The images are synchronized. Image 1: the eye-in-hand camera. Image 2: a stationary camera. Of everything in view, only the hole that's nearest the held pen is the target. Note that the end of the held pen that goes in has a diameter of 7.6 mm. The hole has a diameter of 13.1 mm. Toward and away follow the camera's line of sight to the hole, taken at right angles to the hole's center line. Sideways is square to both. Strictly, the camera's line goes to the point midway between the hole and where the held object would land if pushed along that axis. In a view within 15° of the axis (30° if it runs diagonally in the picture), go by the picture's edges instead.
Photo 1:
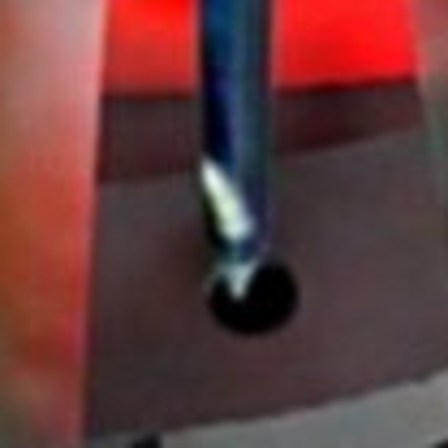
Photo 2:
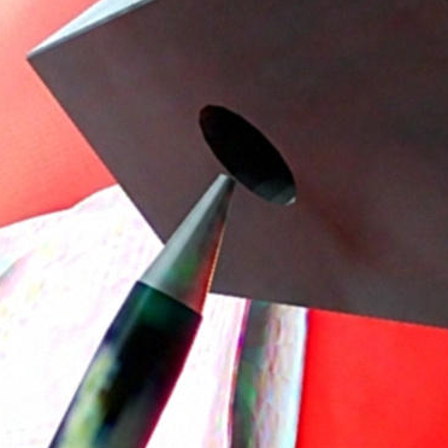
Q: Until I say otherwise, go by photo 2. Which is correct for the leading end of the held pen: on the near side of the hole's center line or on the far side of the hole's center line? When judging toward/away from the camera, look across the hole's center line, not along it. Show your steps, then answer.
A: Leading end at (228, 178), hole at (245, 154)
Gap along the axis ≈ 4.1 mm
Pushed straight in, it lands at (256, 155)
Its miss has a component of 7.2 px to the near side
Scale that way ≈ 3.99 px/mm
Offset = 7.2 / 3.99 = 1.8 mm
Final answer: near side
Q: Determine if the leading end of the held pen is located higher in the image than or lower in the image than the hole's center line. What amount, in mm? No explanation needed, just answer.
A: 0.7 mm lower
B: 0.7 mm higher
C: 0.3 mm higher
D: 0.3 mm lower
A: A
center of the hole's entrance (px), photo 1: (251, 294)
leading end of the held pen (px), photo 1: (237, 293)
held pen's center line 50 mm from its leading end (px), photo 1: (235, 71)
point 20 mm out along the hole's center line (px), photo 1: (252, 283)
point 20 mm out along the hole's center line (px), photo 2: (106, 267)
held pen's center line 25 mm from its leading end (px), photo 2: (121, 396)
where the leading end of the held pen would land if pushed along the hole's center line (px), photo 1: (237, 295)
